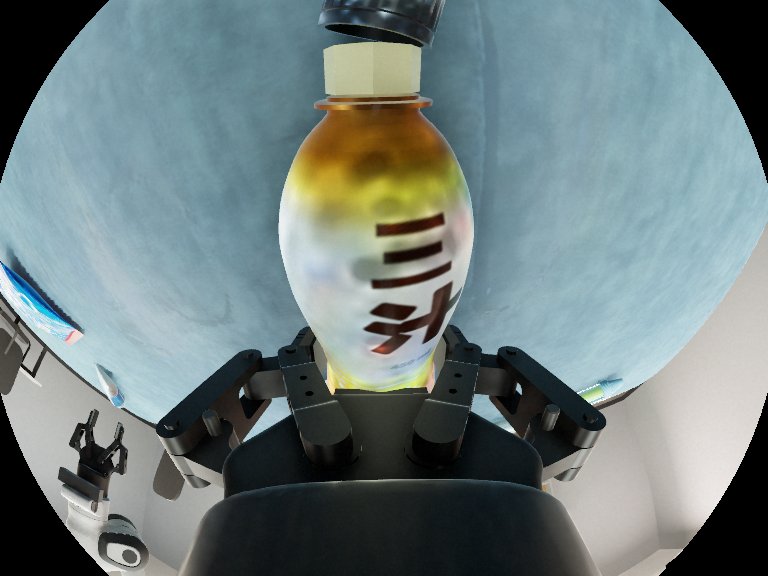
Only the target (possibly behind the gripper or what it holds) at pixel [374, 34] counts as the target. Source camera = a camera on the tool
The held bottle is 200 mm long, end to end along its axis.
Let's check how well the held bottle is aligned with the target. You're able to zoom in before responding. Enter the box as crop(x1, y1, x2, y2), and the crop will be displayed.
crop(170, 0, 530, 360)
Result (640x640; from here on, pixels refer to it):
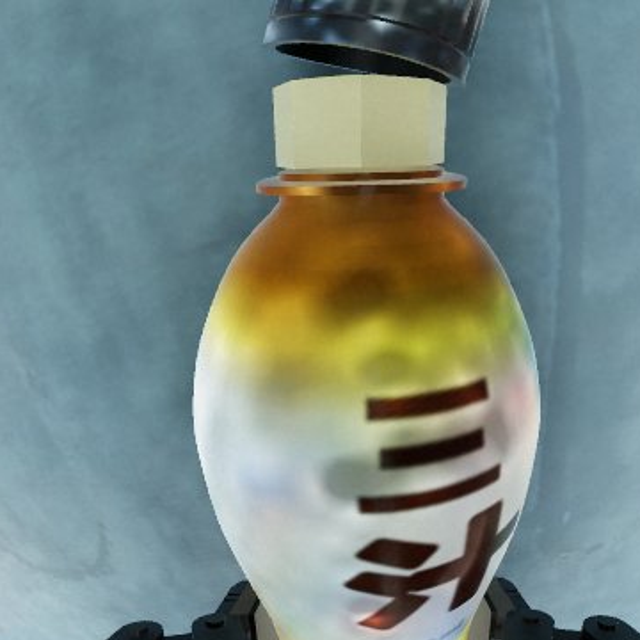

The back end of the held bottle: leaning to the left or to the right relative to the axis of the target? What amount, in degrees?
13.8 degrees right

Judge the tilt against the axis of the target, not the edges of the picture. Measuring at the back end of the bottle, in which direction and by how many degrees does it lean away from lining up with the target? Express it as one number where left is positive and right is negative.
-13.8°

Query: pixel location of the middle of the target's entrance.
[364, 61]

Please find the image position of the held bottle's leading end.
[359, 82]

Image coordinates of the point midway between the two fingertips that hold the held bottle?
[372, 596]

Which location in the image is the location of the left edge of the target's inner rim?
[275, 48]

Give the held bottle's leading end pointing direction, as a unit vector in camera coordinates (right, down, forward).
[0.00, -0.71, -0.70]

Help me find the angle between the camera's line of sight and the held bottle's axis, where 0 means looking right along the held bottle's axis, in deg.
84.2

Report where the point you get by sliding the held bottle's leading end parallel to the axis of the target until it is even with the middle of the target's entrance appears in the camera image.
[365, 60]

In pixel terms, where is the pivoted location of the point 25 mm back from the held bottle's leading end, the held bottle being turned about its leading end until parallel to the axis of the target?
[325, 229]
